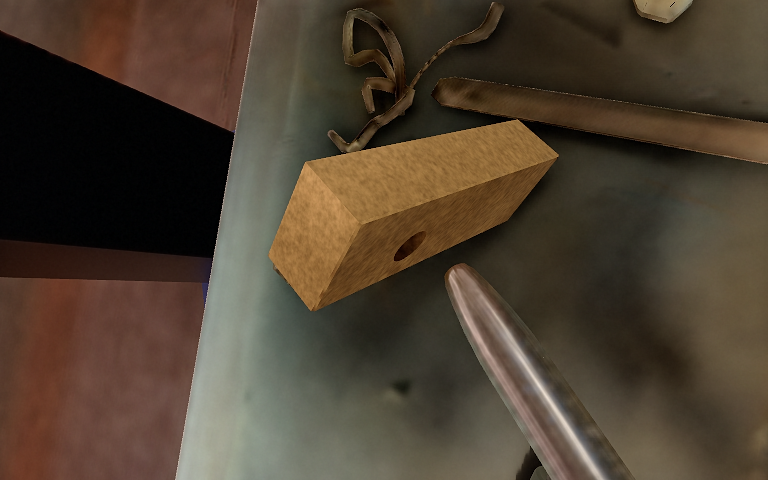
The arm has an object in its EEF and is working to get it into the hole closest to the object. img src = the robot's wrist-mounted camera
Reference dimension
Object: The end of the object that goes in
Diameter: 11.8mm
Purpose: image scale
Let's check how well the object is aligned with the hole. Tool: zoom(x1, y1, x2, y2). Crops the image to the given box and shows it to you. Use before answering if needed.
zoom(290, 150, 580, 440)
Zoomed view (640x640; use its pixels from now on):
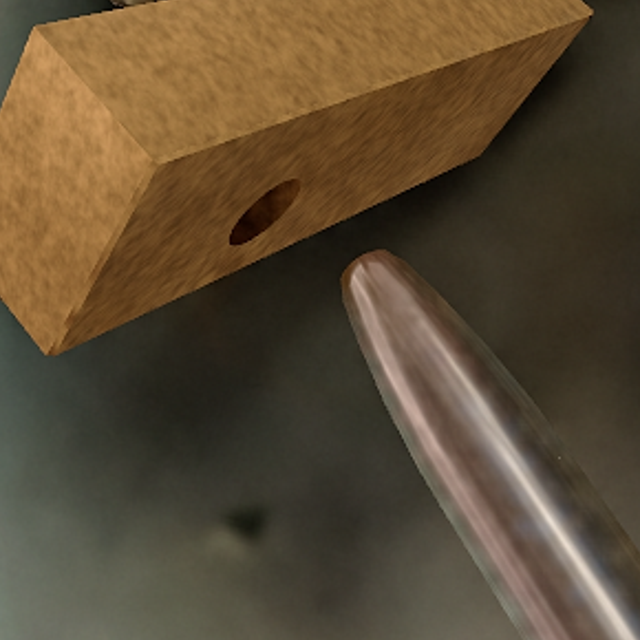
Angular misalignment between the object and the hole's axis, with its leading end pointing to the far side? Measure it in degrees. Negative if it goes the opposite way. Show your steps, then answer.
If it were straight, the object would be seen about 78° from end-on
It's seen about 67° from end-on
Its rear end leans 78 - 67 = 11° to the near side, so its leading end points to the far side
=> 11
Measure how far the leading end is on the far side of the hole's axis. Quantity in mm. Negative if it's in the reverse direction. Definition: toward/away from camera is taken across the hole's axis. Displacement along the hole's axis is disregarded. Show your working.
Leading end at (362, 263), hole at (265, 212)
Gap along the axis ≈ 17.0 mm
Pushed straight in, it lands at (269, 164)
Its miss has a component of 32.2 px to the near side
Scale that way ≈ 2.39 px/mm
Offset = 32.2 / 2.39 = 13.5 mm
=> -13.5
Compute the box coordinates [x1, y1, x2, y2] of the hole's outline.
[228, 178, 301, 245]
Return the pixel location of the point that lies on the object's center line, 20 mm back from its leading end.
(454, 404)
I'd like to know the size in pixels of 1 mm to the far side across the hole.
2.2
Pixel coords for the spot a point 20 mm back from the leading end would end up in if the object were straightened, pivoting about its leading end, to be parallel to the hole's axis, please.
(481, 390)
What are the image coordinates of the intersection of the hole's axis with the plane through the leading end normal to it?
(349, 304)
